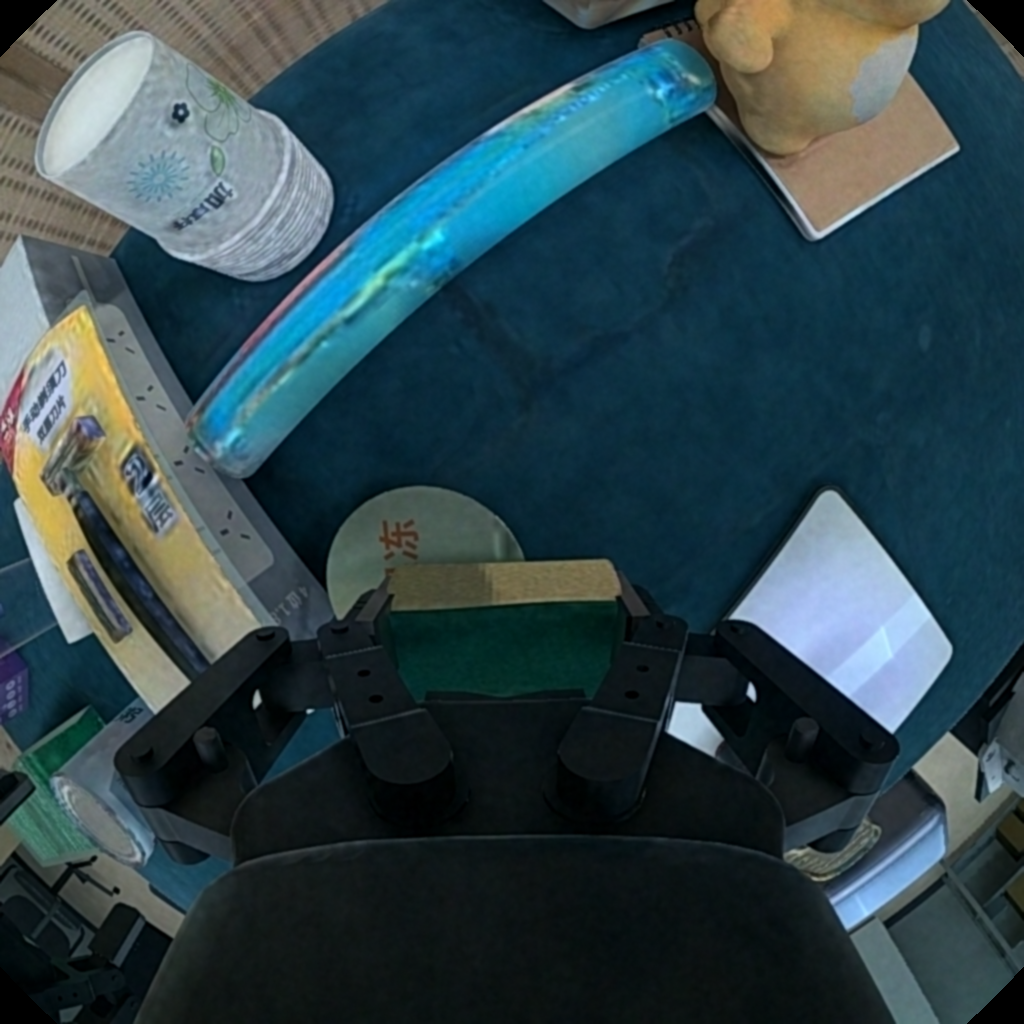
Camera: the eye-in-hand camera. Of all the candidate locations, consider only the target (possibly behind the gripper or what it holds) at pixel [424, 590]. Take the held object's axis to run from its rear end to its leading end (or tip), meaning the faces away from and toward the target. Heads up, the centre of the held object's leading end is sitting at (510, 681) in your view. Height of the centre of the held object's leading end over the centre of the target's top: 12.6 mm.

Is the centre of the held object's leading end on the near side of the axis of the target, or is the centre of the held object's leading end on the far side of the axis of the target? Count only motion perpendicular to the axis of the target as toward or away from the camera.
far side
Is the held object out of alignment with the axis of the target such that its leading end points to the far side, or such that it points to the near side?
near side
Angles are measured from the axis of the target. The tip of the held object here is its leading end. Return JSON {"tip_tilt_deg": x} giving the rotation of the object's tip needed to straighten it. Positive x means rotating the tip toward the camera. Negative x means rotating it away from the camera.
{"tip_tilt_deg": -12}
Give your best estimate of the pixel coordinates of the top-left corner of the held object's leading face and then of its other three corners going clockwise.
(396, 563), (611, 553), (589, 756), (439, 763)
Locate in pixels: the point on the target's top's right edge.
(528, 609)
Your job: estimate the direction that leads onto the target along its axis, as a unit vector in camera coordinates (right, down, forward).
[0.00, -0.22, 0.98]
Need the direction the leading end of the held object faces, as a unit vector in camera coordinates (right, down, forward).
[-0.03, -0.42, 0.91]
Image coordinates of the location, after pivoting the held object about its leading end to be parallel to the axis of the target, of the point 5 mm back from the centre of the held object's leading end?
(510, 688)
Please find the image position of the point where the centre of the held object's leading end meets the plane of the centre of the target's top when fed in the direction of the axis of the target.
(510, 664)
